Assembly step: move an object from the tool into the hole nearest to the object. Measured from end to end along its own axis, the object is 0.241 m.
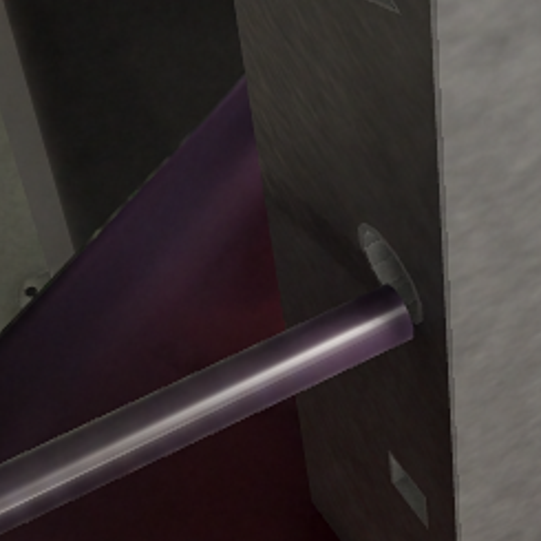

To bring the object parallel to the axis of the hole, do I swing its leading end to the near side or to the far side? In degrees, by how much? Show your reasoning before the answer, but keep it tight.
If it were straight, the object would be seen about 74° from end-on
It's seen about 72° from end-on
Its rear end leans 74 - 72 = 2° to the near side, so its leading end points to the far side
Answer: 2° to the near side
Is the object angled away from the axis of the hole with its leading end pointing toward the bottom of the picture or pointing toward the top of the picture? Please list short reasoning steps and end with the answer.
Leading end at (398, 311)
50 mm back along its center line: (50, 488)
If it were straight, that would be at (60, 510)
The difference has a component of 23.8 px toward the top of the picture
At about 8.2 px/mm, that's 23.8 / 8.2 = 2.9 mm
Its rear end leans asin(2.9 / 50) = 3° that way, so its leading end points toward the bottom of the picture
Answer: Down
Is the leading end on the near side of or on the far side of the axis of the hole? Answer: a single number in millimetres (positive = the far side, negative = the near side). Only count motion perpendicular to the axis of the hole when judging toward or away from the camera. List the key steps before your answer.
Leading end at (398, 311), hole at (390, 273)
Gap along the axis ≈ 1.1 mm
Pushed straight in, it lands at (406, 306)
Its miss has a component of 3.2 px to the far side
Scale that way ≈ 2.2 px/mm
Offset = 3.2 / 2.2 = 1.5 mm
Answer: 1.5
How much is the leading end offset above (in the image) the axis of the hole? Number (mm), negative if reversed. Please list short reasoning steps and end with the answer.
Leading end at (398, 311), hole at (390, 273)
Gap along the axis ≈ 1.1 mm
Pushed straight in, it lands at (406, 306)
Its miss has a component of 36.6 px toward the bottom of the picture
Scale that way ≈ 7.85 px/mm
Offset = 36.6 / 7.85 = 4.7 mm
Answer: -4.7
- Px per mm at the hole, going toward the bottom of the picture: 7.9
